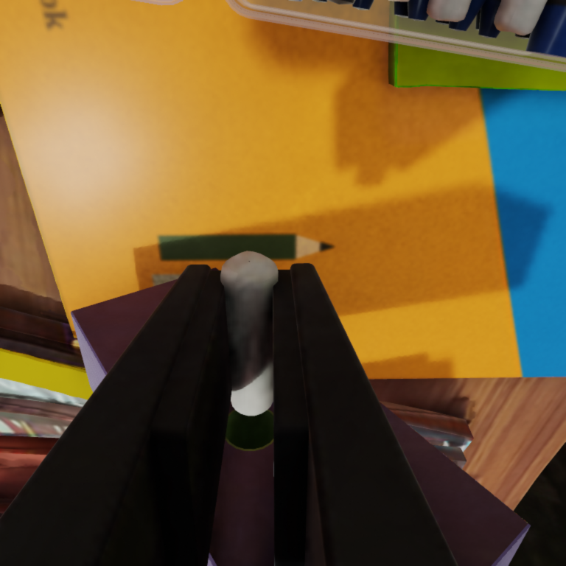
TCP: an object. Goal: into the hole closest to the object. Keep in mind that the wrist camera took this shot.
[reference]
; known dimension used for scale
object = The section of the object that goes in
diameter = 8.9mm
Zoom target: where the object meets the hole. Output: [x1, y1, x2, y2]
[60, 240, 350, 530]
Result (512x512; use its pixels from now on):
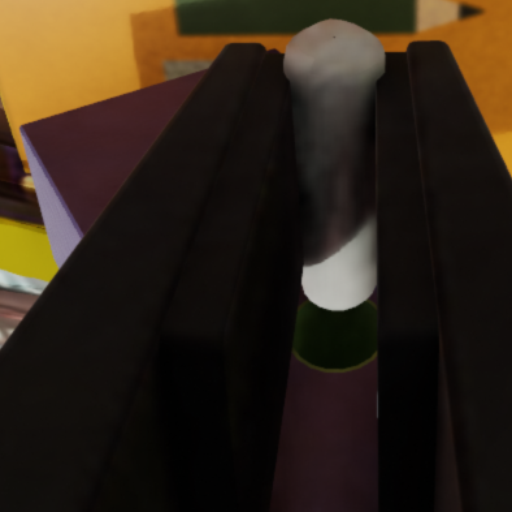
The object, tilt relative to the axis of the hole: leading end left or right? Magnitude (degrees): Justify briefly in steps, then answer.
Leading end at (339, 288)
30 mm back along its center line: (335, 55)
If it were straight, that would be at (337, 51)
The difference has a component of 2.3 px left
At about 11.12 px/mm, that's 2.3 / 11.12 = 0.2 mm
Its tail end leans asin(0.2 / 30) = 0° that way
Answer: 0°
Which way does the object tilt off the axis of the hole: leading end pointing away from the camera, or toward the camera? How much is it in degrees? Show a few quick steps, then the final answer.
Leading end at (339, 288)
30 mm back along its center line: (335, 55)
If it were straight, that would be at (337, 51)
The difference has a component of 3.9 px toward the camera
At about 5.44 px/mm, that's 3.9 / 5.44 = 0.7 mm
Its tail end leans asin(0.7 / 30) = 1° that way, so its leading end points away from the camera
Answer: Away, 1°
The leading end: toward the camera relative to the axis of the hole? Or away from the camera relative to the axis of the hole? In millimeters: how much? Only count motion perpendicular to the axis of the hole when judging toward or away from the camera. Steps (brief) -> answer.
Leading end at (339, 288), hole at (337, 329)
Gap along the axis ≈ 10.4 mm
Pushed straight in, it lands at (340, 352)
Its miss has a component of 23.0 px toward the camera
Scale that way ≈ 6.79 px/mm
Offset = 23.0 / 6.79 = 3.4 mm
Answer: Toward, 3.4 mm
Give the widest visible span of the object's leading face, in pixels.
75 px
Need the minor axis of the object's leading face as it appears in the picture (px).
57 px
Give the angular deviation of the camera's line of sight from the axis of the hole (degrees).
41°
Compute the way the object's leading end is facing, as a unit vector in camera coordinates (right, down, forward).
[-0.03, 0.85, 0.53]
